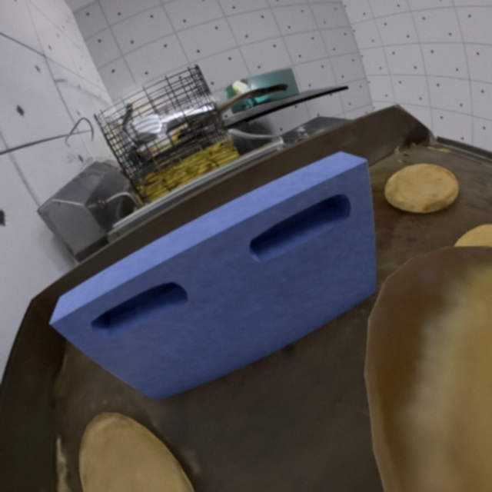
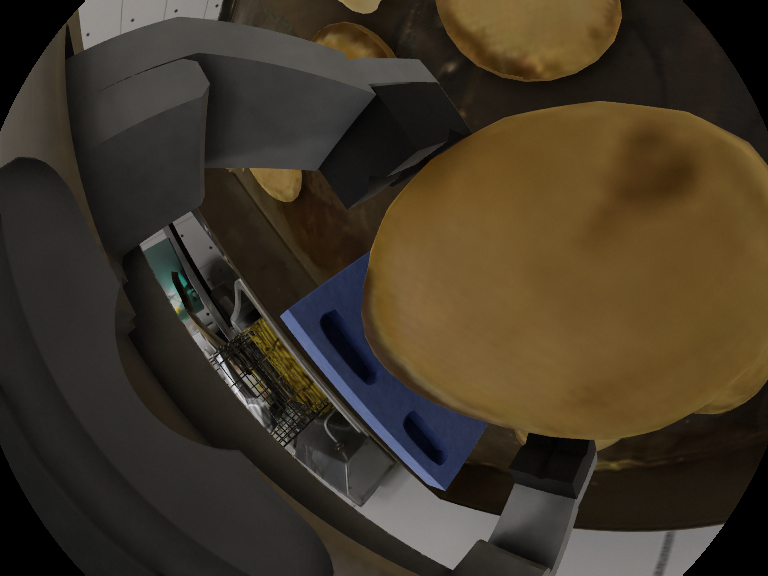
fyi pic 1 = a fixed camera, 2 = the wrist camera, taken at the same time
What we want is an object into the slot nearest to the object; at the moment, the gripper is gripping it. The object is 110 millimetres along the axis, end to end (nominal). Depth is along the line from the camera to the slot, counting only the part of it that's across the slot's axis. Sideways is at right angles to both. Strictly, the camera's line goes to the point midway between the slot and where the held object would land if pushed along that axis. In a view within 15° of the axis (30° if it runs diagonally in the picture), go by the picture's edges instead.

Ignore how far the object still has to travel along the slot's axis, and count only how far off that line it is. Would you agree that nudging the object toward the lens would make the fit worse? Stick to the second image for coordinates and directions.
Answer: Yes

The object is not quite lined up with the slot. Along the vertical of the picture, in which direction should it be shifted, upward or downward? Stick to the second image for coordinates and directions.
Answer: Upward

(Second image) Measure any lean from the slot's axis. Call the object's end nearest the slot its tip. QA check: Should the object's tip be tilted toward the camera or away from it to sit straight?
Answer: The tip should be tilted 5° toward the camera.

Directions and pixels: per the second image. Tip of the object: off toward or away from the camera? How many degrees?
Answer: Away, 5°
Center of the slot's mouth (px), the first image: [304, 226]
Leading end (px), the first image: [397, 274]
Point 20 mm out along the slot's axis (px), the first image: [333, 252]
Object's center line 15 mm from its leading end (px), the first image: [451, 312]
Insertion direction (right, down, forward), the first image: [-0.29, -0.47, 0.83]
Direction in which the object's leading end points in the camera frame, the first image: [-0.32, -0.40, 0.86]
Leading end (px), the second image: [385, 356]
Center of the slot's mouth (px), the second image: [350, 348]
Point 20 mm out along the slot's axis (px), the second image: [369, 344]
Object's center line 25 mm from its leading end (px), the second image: [426, 350]
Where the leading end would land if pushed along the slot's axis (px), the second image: [333, 363]
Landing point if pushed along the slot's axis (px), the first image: [297, 198]
